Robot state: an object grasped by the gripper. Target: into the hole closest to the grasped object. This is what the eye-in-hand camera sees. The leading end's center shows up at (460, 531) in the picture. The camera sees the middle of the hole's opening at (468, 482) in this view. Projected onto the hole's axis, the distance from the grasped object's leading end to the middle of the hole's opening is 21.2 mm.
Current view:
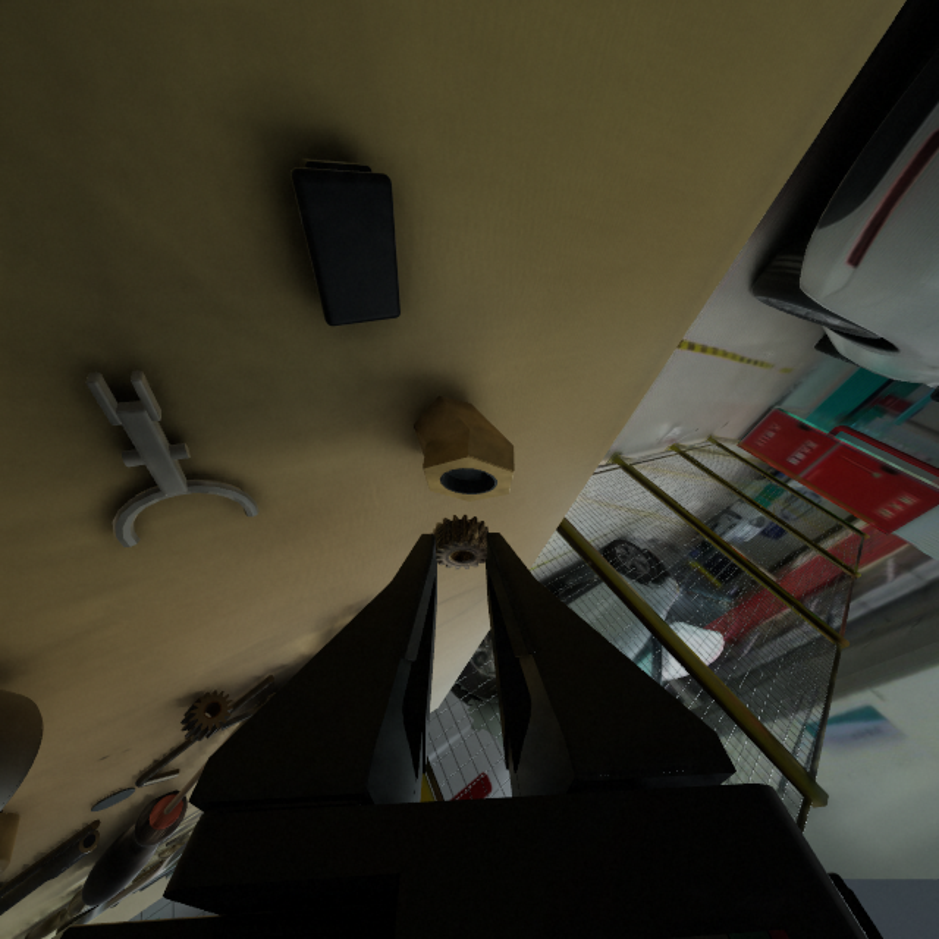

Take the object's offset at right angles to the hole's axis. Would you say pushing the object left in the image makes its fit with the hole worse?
Yes

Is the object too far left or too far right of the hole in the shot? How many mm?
Left, 1.8 mm

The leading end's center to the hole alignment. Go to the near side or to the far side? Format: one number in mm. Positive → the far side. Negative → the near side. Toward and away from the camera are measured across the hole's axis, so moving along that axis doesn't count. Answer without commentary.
0.4

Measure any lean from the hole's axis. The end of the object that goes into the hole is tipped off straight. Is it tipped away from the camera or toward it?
away

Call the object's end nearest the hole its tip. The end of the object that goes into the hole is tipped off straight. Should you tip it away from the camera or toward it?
toward

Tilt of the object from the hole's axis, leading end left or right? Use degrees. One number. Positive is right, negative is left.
-5
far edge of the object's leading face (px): (460, 545)
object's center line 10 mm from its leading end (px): (461, 554)
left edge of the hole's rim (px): (442, 480)
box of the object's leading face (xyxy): [433, 514, 487, 545]
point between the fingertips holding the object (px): (461, 546)
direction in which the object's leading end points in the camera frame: [-0.04, -0.71, 0.70]
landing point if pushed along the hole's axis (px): (464, 481)
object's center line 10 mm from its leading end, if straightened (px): (458, 557)
